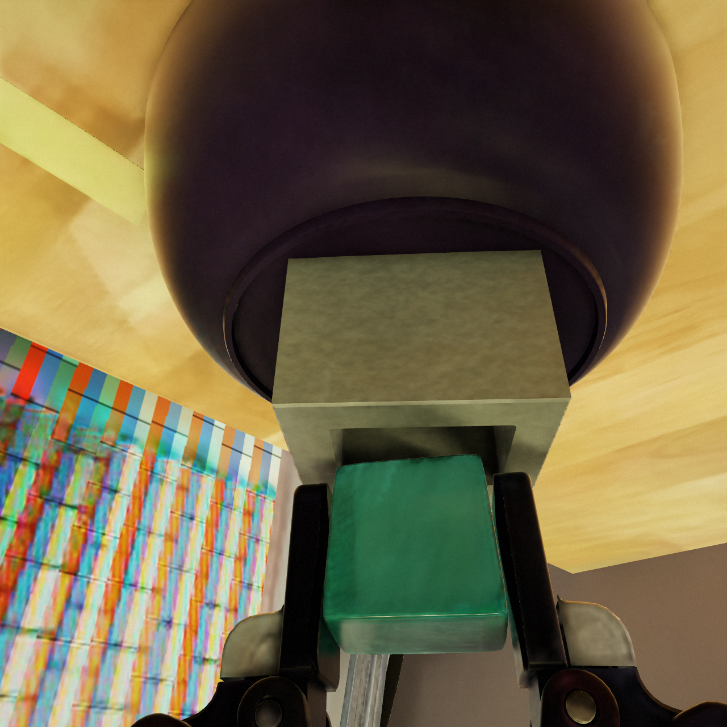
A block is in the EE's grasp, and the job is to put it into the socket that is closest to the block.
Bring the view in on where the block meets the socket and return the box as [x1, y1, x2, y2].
[270, 387, 610, 727]
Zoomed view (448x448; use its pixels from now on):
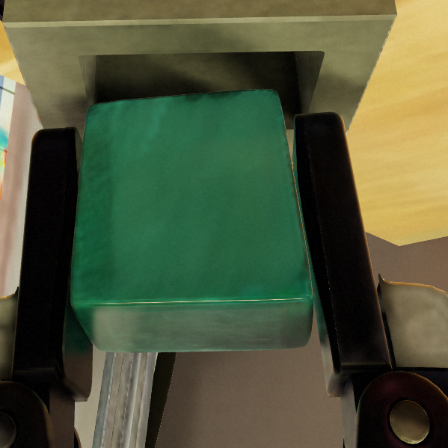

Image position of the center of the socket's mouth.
(199, 95)

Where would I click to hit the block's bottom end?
(189, 129)

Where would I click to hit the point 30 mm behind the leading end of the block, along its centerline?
(195, 305)

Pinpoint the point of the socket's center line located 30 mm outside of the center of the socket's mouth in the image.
(206, 276)

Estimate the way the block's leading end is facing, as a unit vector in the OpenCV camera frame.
[0.02, -0.76, 0.65]

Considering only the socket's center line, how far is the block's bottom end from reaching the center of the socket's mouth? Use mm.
4 mm

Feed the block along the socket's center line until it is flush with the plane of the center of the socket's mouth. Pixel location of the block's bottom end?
(188, 107)

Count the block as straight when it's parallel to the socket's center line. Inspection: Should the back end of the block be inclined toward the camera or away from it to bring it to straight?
The back end should be inclined 6° away from the camera.

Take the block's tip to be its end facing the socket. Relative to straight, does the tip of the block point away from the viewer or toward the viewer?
away

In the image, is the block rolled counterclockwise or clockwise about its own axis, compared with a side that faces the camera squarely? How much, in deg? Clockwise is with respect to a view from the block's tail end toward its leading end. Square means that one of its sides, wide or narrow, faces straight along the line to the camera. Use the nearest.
Counterclockwise, 5°

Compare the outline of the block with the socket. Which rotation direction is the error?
Counterclockwise

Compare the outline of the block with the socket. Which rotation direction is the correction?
Clockwise

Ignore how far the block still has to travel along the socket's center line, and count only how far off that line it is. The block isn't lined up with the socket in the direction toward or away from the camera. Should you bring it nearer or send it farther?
Nearer

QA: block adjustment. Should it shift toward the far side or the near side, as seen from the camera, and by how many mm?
Near side, 5 mm

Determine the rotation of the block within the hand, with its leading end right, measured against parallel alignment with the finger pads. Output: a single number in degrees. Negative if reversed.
1

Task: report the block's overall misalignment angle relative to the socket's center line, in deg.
6°
